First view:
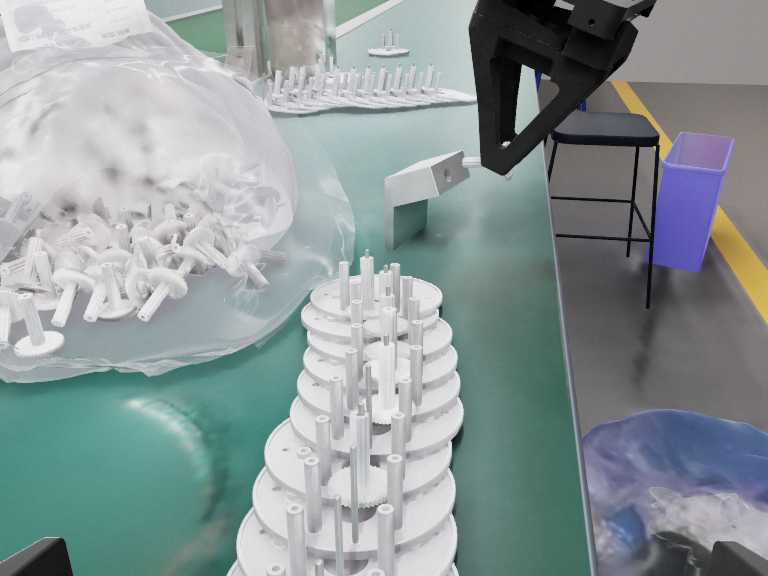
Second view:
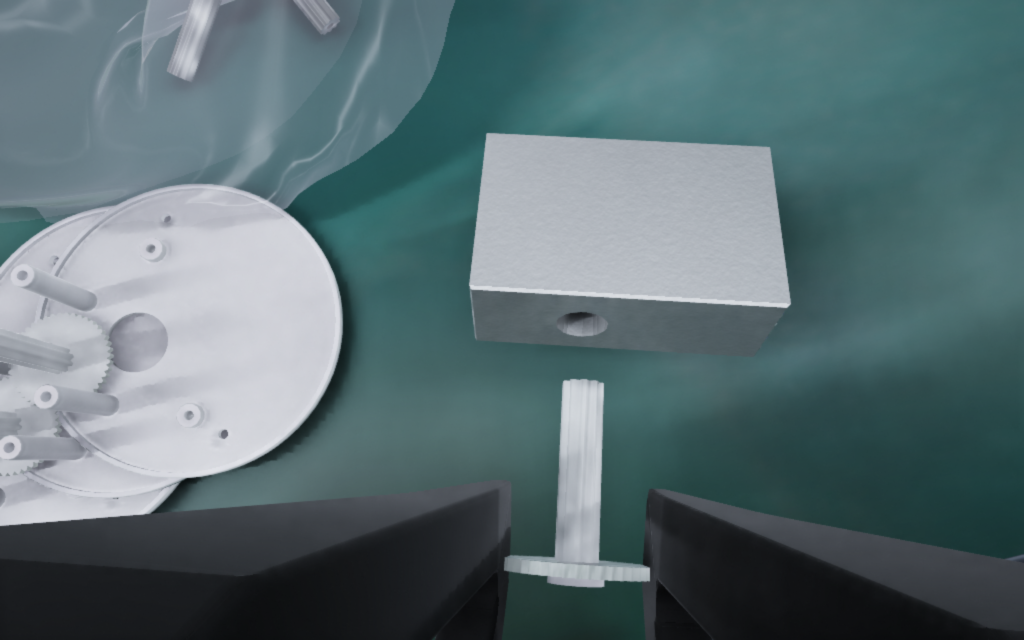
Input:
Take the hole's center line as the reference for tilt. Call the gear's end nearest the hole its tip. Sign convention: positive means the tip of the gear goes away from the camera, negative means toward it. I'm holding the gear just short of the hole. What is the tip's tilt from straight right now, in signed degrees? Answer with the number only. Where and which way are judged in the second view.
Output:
-12
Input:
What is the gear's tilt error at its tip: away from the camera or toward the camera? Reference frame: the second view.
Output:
The tip is off by 12° toward the camera.
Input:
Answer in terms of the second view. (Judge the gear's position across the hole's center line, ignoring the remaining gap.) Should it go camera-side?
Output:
No.
